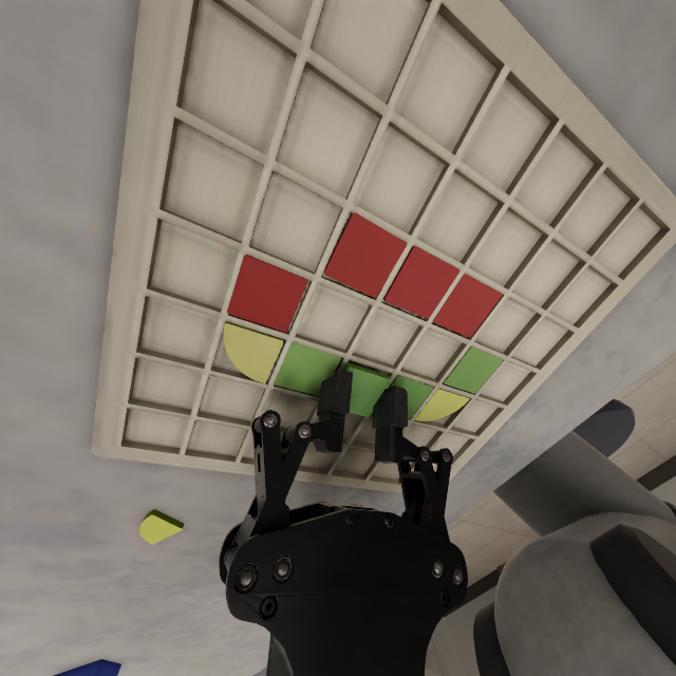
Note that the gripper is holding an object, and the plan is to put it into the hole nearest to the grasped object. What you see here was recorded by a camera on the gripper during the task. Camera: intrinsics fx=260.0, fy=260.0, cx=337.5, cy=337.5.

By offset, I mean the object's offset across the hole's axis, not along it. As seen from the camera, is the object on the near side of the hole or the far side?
near

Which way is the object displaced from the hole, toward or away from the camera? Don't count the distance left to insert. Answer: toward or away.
toward

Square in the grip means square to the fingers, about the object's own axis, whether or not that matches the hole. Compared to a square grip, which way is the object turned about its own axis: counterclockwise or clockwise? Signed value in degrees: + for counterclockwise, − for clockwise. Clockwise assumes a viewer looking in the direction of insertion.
0
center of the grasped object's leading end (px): (357, 389)
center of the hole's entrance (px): (359, 386)
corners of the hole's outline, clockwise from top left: (348, 359), (393, 373), (369, 410), (326, 399)
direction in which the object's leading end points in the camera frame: [-0.17, -0.47, 0.87]
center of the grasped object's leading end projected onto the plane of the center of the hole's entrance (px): (355, 384)
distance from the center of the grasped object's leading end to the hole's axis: 2.6 mm
